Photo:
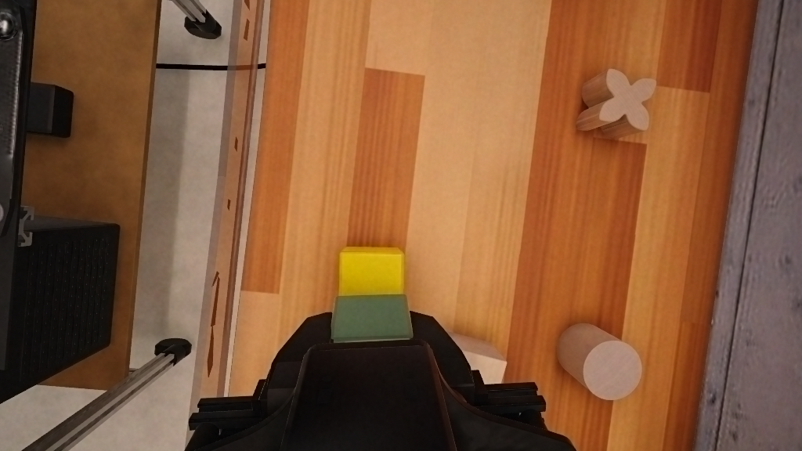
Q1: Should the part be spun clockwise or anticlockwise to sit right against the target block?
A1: clockwise
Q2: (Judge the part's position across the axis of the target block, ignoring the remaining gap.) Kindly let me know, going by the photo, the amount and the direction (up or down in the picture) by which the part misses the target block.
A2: Down, 12.7 mm
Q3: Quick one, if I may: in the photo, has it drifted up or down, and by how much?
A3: Down, 12.7 mm
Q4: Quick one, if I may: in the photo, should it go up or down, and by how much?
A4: Up, 12.7 mm
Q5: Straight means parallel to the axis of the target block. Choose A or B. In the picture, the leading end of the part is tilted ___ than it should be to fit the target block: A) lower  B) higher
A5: B
